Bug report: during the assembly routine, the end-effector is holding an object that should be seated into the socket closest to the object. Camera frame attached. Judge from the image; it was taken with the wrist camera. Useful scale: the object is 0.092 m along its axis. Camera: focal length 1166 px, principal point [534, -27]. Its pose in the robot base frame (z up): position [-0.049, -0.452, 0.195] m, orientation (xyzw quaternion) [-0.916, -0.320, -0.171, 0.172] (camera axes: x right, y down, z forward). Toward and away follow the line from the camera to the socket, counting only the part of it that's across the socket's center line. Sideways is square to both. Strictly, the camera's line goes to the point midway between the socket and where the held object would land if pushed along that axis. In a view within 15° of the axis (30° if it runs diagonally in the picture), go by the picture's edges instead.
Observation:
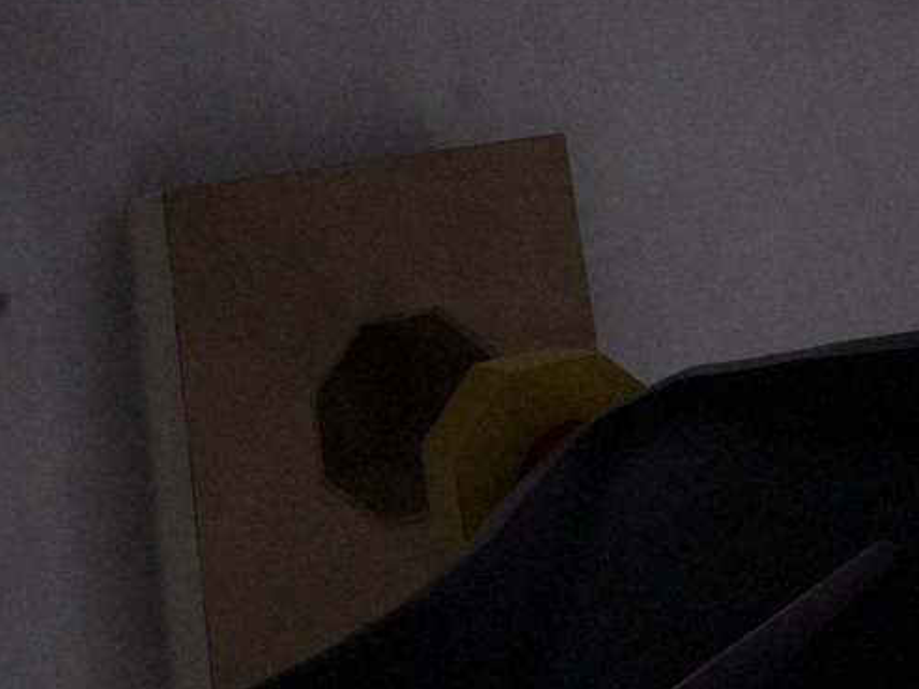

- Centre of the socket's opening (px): [413, 415]
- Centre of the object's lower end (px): [484, 445]
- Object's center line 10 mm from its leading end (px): [510, 457]
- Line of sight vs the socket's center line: 21 deg
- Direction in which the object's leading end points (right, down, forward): [-0.31, 0.25, 0.92]
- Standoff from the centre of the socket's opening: 24.5 mm
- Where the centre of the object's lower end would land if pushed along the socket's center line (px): [411, 416]
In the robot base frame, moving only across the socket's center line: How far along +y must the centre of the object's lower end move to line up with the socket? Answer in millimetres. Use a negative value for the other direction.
+0.3
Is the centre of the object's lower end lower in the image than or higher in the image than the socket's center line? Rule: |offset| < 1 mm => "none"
none
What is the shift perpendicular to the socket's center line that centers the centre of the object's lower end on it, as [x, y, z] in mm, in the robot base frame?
[0.2, 0.3, 0.0]
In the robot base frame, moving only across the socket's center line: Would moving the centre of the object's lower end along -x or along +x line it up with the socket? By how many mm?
0.2 mm +x
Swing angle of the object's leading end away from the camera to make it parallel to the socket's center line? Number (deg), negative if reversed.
-7
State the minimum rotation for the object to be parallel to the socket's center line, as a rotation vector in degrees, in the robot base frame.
[-2, 7, 0]
